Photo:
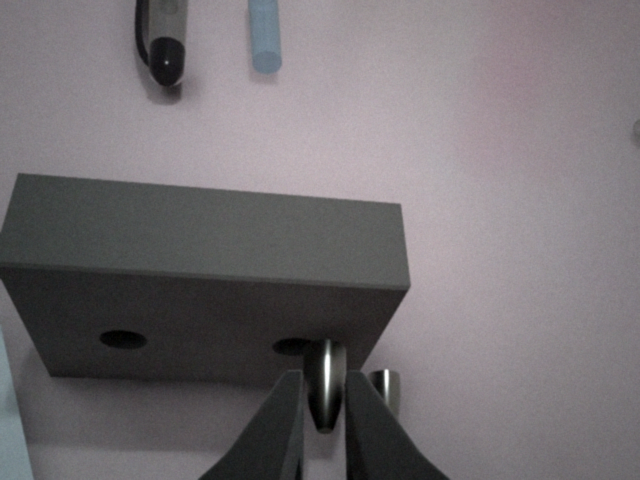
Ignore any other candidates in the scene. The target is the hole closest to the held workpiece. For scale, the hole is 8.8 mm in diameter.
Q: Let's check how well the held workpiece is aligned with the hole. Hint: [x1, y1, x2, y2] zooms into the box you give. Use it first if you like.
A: [240, 280, 440, 480]
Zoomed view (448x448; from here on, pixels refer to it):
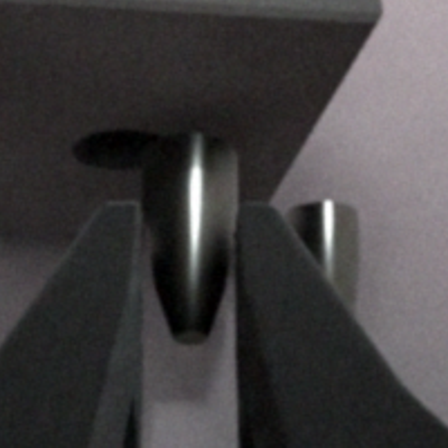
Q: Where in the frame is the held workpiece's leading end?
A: [189, 153]
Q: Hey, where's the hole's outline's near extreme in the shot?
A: [120, 129]
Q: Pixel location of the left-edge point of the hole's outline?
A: [71, 151]
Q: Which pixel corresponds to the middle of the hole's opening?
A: [122, 150]
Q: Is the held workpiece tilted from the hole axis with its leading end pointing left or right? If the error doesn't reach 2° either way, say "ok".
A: ok
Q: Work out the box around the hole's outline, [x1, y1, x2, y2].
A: [72, 129, 172, 170]
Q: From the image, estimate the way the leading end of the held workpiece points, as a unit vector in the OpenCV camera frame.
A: [-0.01, -0.79, 0.61]
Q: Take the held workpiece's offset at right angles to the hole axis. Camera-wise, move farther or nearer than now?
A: Farther
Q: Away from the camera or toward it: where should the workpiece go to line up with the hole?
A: Away from it
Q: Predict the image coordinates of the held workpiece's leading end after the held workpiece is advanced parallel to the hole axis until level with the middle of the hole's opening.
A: [188, 131]
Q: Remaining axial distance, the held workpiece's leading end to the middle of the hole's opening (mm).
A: 2.0 mm
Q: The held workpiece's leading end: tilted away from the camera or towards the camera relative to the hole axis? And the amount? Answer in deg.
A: 4.9° away
